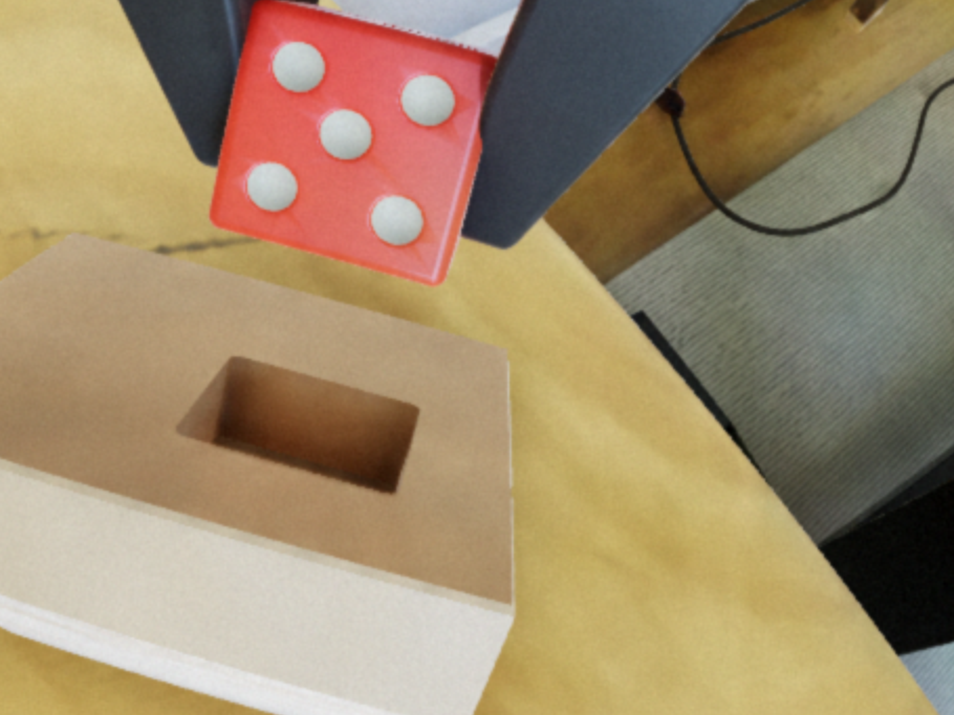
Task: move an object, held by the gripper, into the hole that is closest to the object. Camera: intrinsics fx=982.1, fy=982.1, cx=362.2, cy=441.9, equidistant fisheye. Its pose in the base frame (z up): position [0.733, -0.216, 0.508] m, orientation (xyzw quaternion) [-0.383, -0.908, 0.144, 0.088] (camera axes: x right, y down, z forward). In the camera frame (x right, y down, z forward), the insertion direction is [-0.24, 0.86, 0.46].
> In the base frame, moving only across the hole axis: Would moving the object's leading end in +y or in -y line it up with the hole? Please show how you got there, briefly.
Move right ≈ 0.8 mm, along [-0.53, 0.84, -0.09]
Move away from the camera ≈ 10.5 mm, along [-0.58, -0.44, -0.68]
y: 0.8 × 0.84 + 10.5 × -0.44 = -3.9 mm
So: -y
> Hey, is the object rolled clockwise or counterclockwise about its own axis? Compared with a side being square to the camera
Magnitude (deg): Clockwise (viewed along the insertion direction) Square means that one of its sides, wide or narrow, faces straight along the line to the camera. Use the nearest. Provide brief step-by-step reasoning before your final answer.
Across its leading end, its midline runs from [233, 206] to [453, 267]
Square to the camera, that would run from [231, 208] to [453, 264]
So it's rolled about 5° clockwise
So: Clockwise, 5°
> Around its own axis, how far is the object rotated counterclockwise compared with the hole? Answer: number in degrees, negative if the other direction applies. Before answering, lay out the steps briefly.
Across its leading end, its midline runs from [233, 206] to [453, 267]
Matched to the hole, that would run from [232, 207] to [453, 266]
So it's rolled about 1° clockwise
So: -1
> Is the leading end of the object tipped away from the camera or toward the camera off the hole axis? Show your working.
If it were straight, the object would be seen about 74° from end-on
It's seen about 76° from end-on
Its rear end leans 76 - 74 = 2° away from the camera, so its leading end points toward the camera
So: Toward
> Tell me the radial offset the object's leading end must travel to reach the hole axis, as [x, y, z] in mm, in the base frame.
[-6.5, -4.0, -7.2]
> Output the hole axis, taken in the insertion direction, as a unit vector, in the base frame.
[0.62, 0.31, -0.72]
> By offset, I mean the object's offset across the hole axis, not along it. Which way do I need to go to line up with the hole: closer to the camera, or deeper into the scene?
Deeper into the scene.
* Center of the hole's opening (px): [307, 418]
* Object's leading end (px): [342, 235]
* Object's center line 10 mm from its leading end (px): [378, 95]
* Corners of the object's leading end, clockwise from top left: [203, 227], [257, 189], [457, 244], [448, 295]
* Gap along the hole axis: 19.5 mm
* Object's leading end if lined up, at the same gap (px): [361, 203]
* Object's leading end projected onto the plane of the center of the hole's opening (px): [283, 475]
